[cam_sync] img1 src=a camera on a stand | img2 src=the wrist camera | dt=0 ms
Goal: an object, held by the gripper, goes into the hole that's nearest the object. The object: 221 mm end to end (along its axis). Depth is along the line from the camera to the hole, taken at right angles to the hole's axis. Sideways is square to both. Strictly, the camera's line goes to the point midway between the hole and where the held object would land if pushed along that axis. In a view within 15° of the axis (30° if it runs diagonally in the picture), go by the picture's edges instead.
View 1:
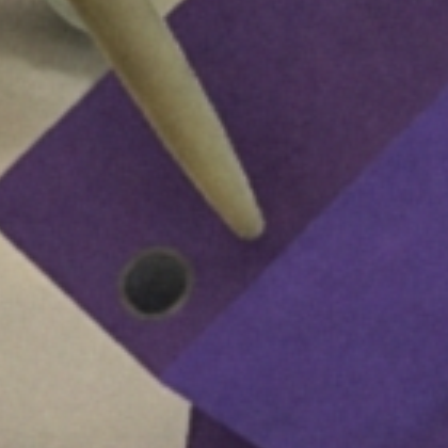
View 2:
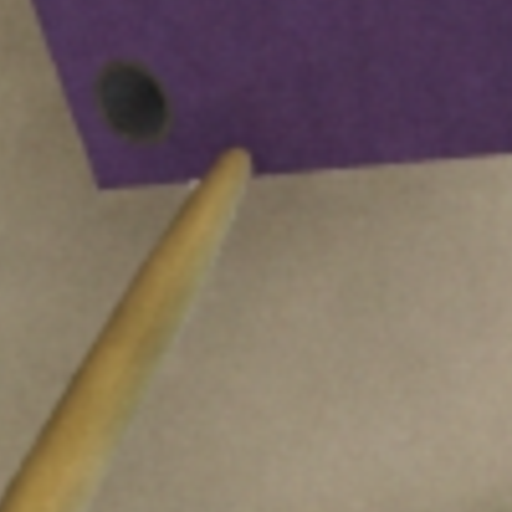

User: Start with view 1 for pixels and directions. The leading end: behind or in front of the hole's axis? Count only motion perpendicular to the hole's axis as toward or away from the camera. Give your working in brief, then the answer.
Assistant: View 1: leading end at (250,228), hole at (155,283)
View 2: leading end at (239,158), hole at (133,102)
Let g be the gap along the axis, d the offset away from view 1's camera, and s the offset downward in view 1
s ≈ -8.4 mm
In view 1 it looks -2.7 mm out along the axis: 0.61 g + 0.79 d + 0.04 s = -2.7
In view 2 it looks -3.1 mm out along the axis: 0.66 g - 0.31 d + 0.69 s = -3.1
Solving: g = 2.0 mm, d = -4.5 mm
So: in front

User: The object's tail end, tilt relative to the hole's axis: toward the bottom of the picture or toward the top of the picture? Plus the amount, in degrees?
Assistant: up, 8°

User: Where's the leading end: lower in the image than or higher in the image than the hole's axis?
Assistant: higher

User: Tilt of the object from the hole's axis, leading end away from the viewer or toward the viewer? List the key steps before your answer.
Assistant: Leading end at (250,228)
20 mm back along its center line: (173,102)
If it were straight, that would be at (113,102)
The difference has a component of 38.4 px toward the viewer
At about 12.37 px/mm, that's 38.4 / 12.37 = 3.1 mm
Its tail end leans asin(3.1 / 20) = 9° that way, so its leading end points away from the viewer
So: away
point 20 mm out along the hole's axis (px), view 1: (3,168)
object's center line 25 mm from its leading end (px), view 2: (110,386)
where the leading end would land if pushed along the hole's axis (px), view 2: (252,146)
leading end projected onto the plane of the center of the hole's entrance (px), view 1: (261,238)

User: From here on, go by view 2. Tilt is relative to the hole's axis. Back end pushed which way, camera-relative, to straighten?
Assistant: Away from the camera.

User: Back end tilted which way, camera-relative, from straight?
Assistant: Toward the camera.
